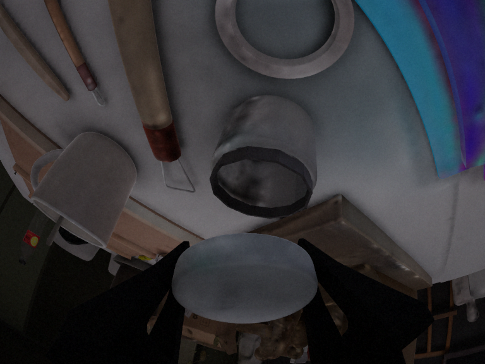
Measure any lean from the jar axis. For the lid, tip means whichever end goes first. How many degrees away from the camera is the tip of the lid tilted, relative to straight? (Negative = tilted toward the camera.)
22°

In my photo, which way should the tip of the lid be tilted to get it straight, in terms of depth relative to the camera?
Toward the camera

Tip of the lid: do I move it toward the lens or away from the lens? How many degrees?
Toward the lens, 22°

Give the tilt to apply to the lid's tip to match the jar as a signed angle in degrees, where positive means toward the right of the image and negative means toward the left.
+10°

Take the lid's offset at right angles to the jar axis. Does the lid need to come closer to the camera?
Yes.

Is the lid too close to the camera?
No.

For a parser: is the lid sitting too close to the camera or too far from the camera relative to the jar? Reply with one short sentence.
It is too far from the camera.
